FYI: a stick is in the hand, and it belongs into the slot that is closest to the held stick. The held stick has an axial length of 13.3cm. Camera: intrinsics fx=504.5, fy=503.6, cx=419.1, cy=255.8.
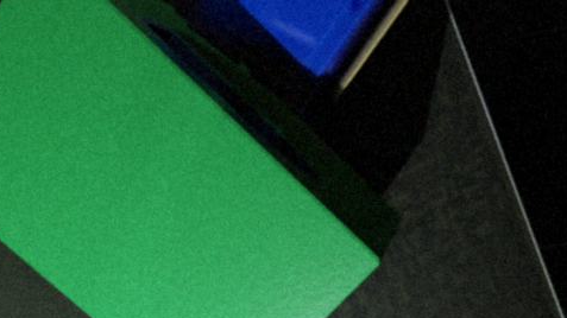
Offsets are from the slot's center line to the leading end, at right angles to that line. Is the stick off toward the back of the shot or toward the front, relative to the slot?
Toward the back
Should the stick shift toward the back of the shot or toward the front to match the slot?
Toward the front
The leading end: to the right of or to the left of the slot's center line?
Left
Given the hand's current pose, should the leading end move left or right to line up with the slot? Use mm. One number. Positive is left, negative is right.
-2
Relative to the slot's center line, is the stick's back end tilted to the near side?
No
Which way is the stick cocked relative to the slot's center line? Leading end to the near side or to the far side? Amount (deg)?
Near side, 4°
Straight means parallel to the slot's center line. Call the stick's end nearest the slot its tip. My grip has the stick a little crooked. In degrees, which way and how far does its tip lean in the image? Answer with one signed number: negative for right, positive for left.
-6°
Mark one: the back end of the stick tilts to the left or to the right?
left
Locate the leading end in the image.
(247, 73)
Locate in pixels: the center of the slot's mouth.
(239, 105)
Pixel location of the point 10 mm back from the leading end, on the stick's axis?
(277, 29)
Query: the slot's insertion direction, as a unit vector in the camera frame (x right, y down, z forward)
[-0.70, 0.69, 0.18]
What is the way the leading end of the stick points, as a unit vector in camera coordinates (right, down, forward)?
[-0.62, 0.77, 0.16]
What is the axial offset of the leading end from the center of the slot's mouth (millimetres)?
4 mm
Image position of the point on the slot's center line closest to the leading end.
(253, 89)
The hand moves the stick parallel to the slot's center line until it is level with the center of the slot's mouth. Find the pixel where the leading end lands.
(235, 87)
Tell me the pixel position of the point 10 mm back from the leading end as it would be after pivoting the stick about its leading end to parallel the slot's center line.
(281, 32)
